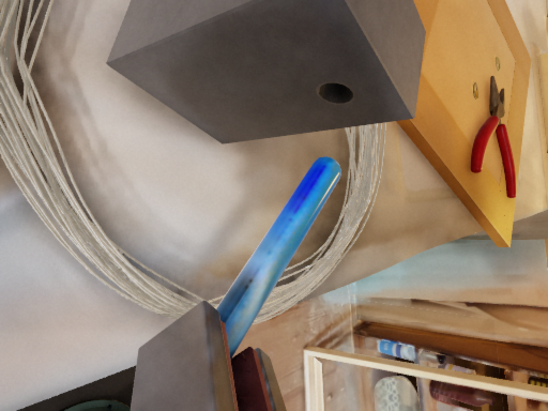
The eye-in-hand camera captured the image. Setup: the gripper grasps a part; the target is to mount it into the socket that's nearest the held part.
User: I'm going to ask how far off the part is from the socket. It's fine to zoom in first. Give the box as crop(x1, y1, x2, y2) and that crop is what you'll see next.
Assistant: crop(140, 30, 420, 310)
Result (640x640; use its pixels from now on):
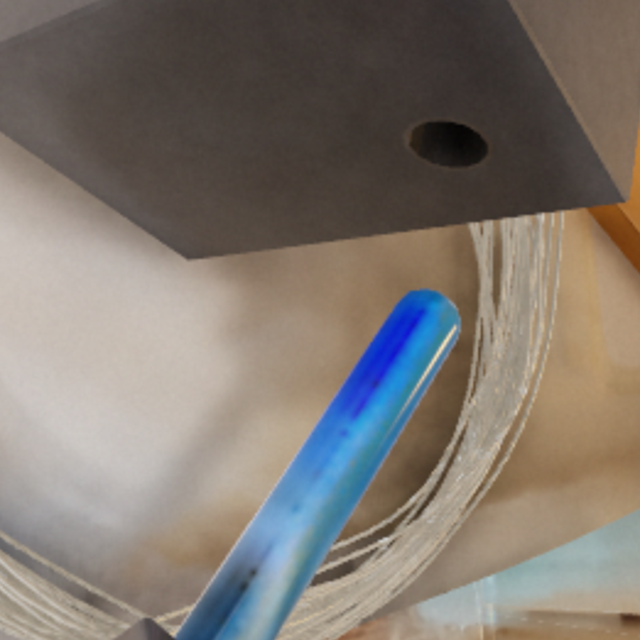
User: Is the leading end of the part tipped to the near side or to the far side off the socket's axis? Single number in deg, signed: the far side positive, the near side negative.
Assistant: 16
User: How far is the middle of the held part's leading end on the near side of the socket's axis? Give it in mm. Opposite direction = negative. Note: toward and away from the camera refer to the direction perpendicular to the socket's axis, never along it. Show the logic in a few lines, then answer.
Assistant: Leading end at (437,306), socket at (447,145)
Gap along the axis ≈ 25.0 mm
Pushed straight in, it lands at (468,141)
Its miss has a component of 6.6 px to the near side
Scale that way ≈ 4.18 px/mm
Offset = 6.6 / 4.18 = 1.6 mm
Final answer: 1.6
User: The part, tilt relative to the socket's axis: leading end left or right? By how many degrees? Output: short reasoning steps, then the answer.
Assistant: Leading end at (437,306)
30 mm back along its center line: (322,483)
If it were straight, that would be at (394,531)
The difference has a component of 77.4 px left
At about 8.55 px/mm, that's 77.4 / 8.55 = 9.1 mm
Its tail end leans asin(9.1 / 30) = 18° that way, so its leading end points right
Final answer: 18 deg right
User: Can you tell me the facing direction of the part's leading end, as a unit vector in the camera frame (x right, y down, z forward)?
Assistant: [0.50, -0.73, 0.47]
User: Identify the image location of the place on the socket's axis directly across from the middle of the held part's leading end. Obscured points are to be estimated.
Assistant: (416,307)
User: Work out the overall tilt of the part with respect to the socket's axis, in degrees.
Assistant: 24
